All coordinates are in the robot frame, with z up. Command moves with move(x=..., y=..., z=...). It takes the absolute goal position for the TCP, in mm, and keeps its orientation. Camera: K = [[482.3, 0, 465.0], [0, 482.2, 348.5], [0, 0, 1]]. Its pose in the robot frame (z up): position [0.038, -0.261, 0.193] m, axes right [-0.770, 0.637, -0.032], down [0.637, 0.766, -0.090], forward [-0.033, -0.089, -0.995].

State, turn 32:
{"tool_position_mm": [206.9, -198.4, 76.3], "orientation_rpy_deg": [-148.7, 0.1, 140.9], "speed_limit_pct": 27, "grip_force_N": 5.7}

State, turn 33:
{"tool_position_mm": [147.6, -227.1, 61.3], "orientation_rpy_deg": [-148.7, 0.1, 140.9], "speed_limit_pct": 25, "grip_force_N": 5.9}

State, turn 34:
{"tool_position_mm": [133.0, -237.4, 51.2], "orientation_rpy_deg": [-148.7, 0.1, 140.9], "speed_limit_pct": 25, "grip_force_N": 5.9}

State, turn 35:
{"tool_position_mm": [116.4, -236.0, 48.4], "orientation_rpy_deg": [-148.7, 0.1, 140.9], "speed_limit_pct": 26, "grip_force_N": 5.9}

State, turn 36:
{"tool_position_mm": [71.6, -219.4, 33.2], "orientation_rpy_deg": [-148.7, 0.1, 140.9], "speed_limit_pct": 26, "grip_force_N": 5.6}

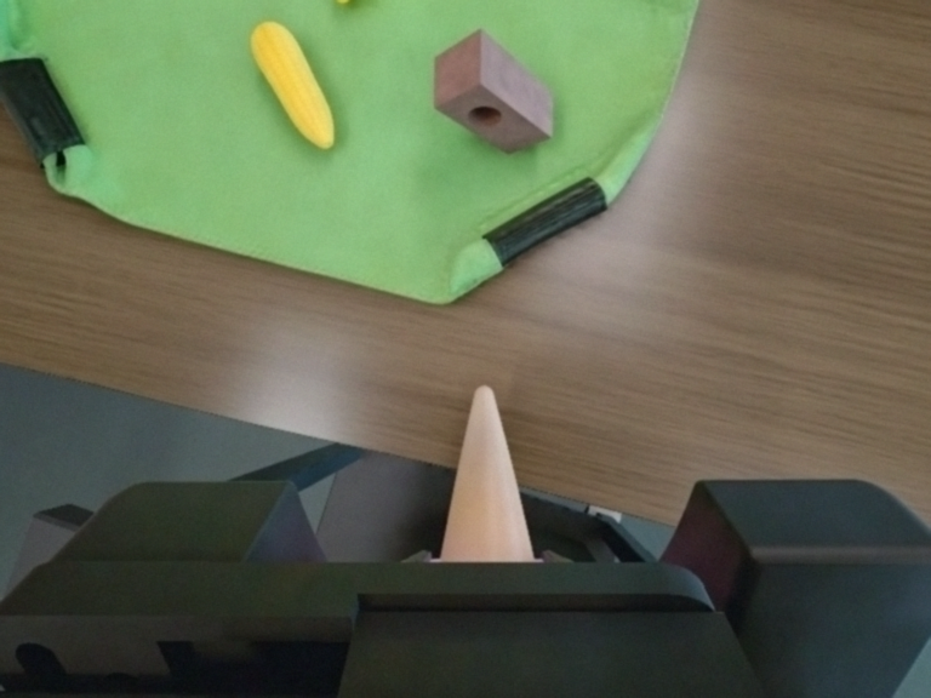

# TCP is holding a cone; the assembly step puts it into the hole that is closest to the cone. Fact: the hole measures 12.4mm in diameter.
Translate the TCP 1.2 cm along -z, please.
move(x=71.6, y=-219.4, z=21.2)
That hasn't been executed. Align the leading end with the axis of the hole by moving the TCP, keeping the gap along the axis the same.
move(x=72.1, y=-219.8, z=32.6)
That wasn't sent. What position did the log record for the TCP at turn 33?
[147.6, -227.1, 61.3]
